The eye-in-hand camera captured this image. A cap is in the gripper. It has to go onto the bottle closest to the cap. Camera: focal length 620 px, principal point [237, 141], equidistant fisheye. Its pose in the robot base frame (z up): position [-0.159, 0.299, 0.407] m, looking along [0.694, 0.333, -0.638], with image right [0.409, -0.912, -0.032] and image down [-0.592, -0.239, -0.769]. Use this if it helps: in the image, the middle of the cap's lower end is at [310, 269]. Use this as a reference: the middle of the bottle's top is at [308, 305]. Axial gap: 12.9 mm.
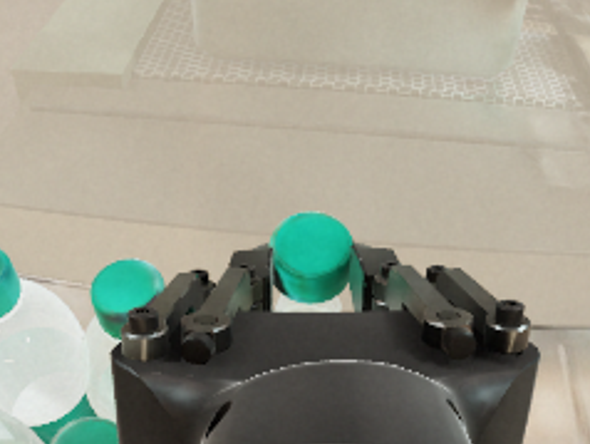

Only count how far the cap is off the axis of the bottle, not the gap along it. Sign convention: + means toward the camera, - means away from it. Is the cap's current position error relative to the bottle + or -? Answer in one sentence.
The error is -.

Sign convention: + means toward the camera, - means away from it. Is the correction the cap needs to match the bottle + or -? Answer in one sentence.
The correction is +.

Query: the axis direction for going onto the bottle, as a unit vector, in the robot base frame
[0.00, 0.00, -1.00]

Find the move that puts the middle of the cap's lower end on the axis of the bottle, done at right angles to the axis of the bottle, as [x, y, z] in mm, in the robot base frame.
[-6.9, -2.6, 0.0]

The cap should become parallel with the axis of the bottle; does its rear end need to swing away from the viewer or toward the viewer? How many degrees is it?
5 degrees away

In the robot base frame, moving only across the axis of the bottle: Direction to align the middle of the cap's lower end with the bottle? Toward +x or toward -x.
-x

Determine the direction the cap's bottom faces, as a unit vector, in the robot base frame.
[0.10, 0.01, -1.00]
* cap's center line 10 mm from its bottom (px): [311, 254]
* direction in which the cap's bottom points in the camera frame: [0.06, 0.71, 0.70]
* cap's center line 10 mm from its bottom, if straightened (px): [311, 252]
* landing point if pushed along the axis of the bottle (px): [308, 289]
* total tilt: 6 degrees
